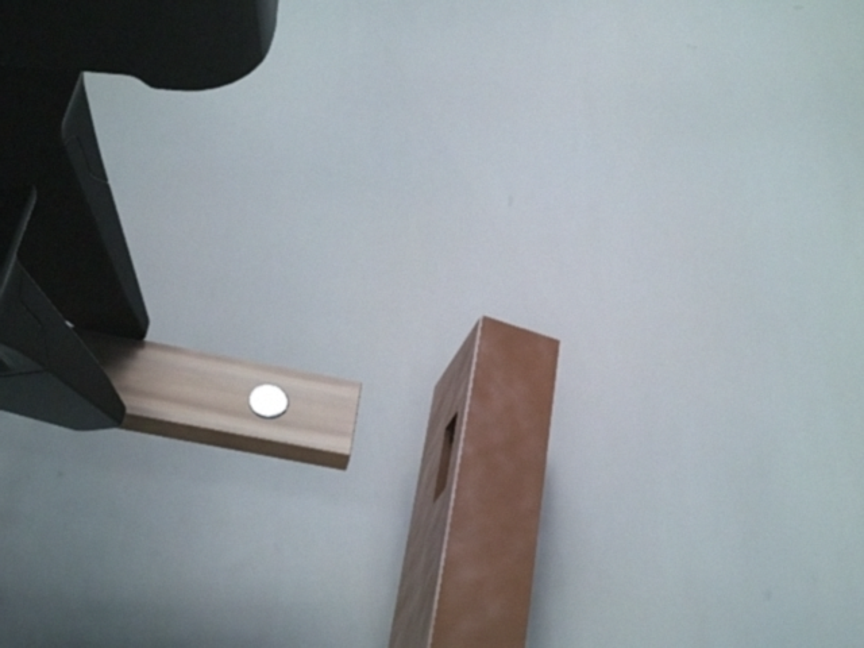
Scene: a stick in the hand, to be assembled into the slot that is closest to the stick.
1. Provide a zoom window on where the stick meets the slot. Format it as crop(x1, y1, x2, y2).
crop(120, 178, 590, 648)
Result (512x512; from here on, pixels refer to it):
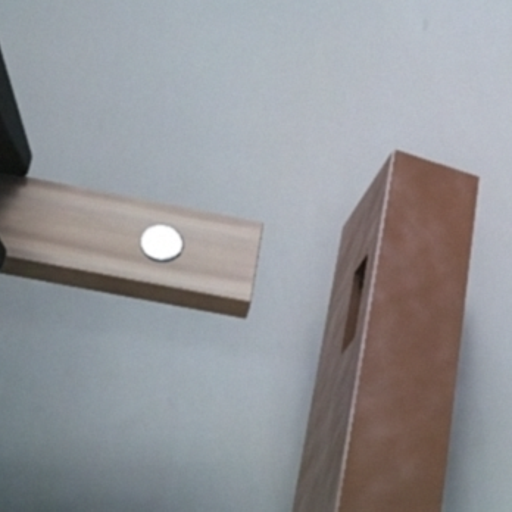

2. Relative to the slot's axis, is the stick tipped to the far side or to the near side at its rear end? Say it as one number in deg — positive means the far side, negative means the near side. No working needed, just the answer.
5

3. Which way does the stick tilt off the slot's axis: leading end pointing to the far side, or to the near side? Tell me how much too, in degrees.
Near side, 5 degrees

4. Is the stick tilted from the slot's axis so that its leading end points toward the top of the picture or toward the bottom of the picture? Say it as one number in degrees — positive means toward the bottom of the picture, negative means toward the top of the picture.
-7

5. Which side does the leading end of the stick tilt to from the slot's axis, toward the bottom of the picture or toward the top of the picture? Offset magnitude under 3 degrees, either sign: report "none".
Up

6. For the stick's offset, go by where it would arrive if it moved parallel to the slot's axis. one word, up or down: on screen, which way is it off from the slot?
up

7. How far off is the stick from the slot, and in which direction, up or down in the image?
0.6 mm up
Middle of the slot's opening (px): (354, 304)
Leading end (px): (255, 270)
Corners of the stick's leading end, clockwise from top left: (264, 221), (251, 302), (246, 319), (259, 239)
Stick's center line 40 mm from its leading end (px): (42, 230)
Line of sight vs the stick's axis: 87 degrees
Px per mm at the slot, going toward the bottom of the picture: 5.3
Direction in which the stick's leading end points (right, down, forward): [0.98, 0.19, 0.09]
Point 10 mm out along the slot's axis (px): (305, 288)
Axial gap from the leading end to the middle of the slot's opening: 20.5 mm
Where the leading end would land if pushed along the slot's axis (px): (357, 301)
